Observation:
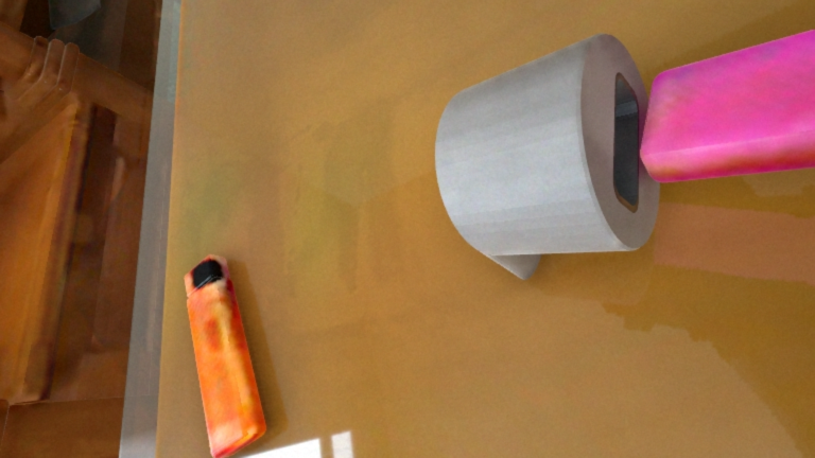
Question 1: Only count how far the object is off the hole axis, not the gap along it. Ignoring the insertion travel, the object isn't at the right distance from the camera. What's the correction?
Bring it closer to the camera.
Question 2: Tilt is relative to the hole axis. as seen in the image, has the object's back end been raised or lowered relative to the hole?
it's been lowered.
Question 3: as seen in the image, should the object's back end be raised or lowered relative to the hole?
it should be raised.
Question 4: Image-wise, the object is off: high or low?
High
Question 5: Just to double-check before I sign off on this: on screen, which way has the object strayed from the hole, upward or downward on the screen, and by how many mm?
Upward, 1.7 mm
